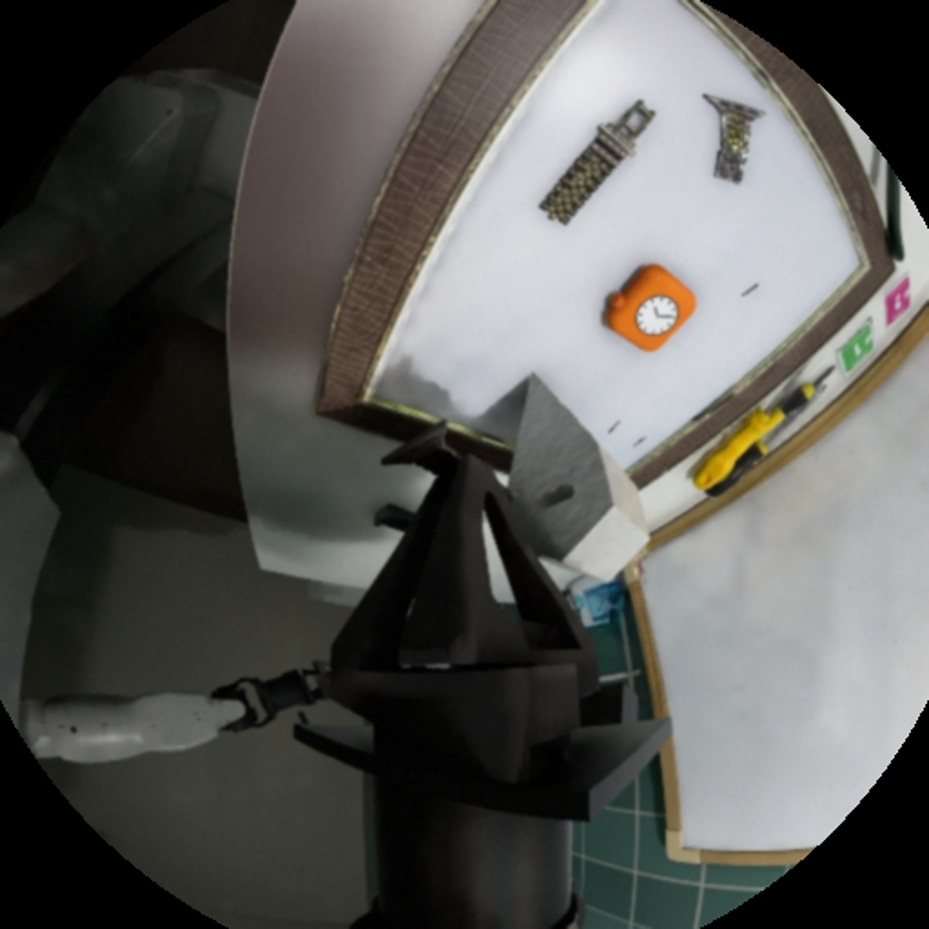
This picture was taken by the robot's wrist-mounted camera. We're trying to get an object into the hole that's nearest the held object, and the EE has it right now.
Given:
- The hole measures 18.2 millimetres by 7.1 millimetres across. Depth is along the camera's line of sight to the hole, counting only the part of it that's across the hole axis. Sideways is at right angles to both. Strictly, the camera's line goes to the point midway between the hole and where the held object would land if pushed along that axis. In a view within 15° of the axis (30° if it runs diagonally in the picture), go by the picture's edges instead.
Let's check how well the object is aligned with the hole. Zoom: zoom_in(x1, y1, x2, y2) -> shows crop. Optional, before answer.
zoom_in(410, 380, 640, 610)
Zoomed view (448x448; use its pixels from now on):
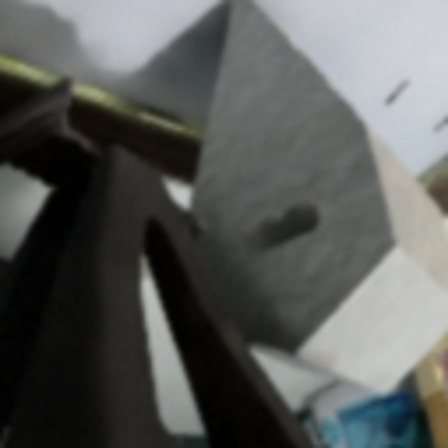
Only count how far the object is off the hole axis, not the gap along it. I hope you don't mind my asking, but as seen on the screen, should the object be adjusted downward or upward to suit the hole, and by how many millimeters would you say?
Upward, 12 mm
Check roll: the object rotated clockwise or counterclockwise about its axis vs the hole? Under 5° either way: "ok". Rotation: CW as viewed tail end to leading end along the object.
ok
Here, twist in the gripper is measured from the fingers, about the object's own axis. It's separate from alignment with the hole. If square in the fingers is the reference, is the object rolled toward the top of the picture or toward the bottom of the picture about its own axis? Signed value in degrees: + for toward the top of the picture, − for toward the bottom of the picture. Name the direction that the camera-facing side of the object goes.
-2
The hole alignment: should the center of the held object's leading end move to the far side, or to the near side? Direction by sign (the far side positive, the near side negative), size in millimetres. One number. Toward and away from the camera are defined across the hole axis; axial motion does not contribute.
-18
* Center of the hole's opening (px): (280, 228)
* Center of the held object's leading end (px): (187, 239)
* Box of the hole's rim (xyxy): [242, 197, 320, 258]
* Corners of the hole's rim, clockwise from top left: (242, 229), (315, 197), (320, 227), (245, 258)
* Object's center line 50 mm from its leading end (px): (20, 136)
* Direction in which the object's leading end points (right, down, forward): [0.67, 0.43, 0.61]
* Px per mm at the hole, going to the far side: 3.7
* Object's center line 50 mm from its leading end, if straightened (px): (15, 139)
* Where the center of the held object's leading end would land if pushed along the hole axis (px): (196, 244)
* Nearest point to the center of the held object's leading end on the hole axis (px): (272, 223)
